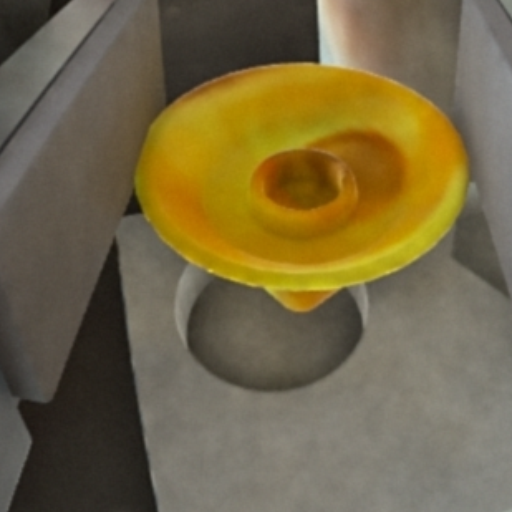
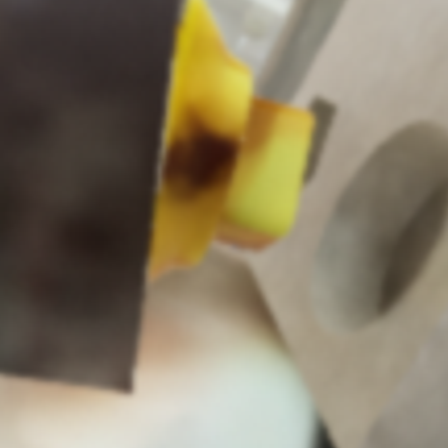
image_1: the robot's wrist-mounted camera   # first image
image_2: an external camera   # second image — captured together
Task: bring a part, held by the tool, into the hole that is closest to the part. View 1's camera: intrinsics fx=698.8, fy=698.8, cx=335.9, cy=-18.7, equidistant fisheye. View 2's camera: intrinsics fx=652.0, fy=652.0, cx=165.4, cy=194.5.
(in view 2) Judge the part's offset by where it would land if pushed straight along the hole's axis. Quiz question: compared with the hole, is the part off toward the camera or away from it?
Away from it
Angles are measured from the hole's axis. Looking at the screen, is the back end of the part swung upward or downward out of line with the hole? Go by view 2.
downward
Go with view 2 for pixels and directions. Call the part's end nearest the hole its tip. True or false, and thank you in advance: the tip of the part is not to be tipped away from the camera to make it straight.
False
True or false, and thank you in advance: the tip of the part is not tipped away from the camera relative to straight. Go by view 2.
True
